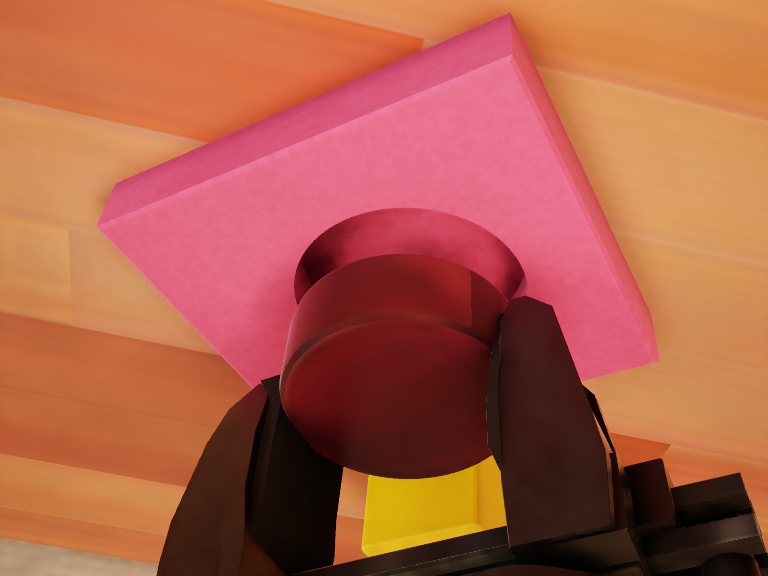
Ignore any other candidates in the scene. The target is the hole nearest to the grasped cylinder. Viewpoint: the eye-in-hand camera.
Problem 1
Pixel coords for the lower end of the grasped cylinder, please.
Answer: x=405, y=338
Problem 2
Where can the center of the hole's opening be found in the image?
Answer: x=410, y=297
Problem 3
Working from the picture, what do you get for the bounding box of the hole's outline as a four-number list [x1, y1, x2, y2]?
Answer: [294, 207, 527, 372]
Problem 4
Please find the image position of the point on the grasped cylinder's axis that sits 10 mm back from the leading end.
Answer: x=403, y=378
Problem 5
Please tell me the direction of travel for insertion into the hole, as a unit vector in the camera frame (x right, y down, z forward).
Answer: [0.07, -0.71, 0.70]
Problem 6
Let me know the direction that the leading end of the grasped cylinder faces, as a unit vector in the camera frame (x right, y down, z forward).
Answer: [0.05, -0.66, 0.75]
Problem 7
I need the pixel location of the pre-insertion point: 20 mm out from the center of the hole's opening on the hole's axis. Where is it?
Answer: x=404, y=380
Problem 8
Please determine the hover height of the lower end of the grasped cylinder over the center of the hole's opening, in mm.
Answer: 8.8 mm
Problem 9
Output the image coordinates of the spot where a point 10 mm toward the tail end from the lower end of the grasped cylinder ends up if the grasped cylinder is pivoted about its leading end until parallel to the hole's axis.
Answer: x=402, y=381
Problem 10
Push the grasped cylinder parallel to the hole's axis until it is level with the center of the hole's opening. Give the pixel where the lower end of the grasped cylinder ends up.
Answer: x=408, y=304
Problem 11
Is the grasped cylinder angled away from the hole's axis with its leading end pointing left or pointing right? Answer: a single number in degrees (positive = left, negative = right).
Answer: 1.0
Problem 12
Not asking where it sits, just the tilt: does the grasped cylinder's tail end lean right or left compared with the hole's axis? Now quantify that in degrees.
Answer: right, 1.0°
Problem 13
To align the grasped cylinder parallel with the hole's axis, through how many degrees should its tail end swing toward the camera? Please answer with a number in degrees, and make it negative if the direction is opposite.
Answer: -4.1
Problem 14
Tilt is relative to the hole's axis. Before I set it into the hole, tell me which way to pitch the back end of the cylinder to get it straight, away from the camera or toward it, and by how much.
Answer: Away from the camera by 4.1°
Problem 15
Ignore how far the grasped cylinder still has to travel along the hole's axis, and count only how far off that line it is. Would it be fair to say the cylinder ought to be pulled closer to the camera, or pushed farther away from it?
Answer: pulled
